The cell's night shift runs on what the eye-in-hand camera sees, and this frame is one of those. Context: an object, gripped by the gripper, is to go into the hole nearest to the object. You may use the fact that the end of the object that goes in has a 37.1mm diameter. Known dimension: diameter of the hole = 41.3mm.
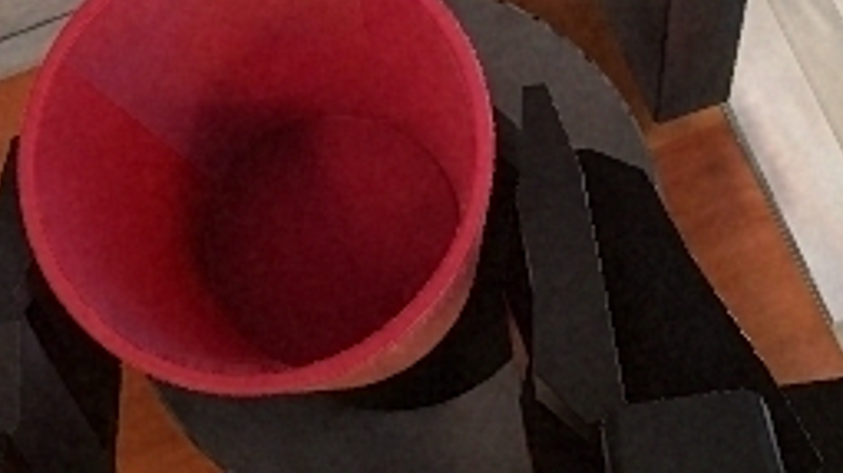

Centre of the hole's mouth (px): (389, 236)
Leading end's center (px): (336, 241)
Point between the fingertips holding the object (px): (292, 175)
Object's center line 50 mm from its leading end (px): (261, 156)
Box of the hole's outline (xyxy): [221, 73, 561, 411]
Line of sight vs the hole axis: 13 degrees
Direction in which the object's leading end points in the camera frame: [0.10, 0.30, 0.95]
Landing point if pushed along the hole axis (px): (341, 249)
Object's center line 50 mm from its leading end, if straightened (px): (260, 126)
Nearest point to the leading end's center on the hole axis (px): (385, 227)

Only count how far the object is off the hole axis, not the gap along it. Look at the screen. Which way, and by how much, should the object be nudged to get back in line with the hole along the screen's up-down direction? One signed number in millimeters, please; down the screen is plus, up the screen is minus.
-1.5 mm

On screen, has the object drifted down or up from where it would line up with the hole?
Down

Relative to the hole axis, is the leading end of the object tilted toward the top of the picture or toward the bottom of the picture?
Up

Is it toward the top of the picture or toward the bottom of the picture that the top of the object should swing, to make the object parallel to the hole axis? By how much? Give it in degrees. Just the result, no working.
Up, 3 degrees

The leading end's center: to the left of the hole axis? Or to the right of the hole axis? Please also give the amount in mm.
Left, 5.8 mm

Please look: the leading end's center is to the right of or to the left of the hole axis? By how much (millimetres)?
Left, 5.8 mm
